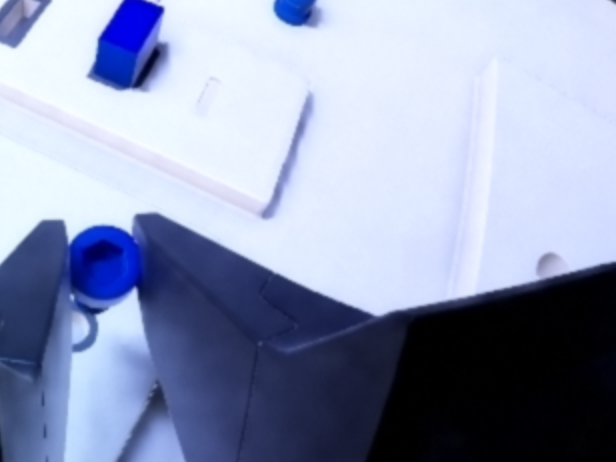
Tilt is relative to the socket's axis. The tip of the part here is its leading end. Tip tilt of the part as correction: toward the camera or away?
As correction, the tip should be tilted 9° toward the camera.

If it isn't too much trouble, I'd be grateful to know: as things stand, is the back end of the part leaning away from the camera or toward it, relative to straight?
Toward

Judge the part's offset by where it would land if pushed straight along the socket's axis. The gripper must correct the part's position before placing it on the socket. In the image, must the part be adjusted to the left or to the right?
To the left
